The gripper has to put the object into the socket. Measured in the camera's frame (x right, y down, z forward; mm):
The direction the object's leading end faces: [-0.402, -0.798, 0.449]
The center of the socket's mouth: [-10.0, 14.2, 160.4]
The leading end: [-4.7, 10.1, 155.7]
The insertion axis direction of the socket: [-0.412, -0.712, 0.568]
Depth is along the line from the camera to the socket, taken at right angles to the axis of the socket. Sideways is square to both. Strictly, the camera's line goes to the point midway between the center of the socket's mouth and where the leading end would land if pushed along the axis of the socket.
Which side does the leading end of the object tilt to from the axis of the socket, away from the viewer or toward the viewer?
Toward
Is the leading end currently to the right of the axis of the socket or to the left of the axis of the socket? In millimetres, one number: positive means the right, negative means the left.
+6.3
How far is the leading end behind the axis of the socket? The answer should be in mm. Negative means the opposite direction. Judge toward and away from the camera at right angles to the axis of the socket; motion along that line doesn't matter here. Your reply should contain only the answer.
-4.9
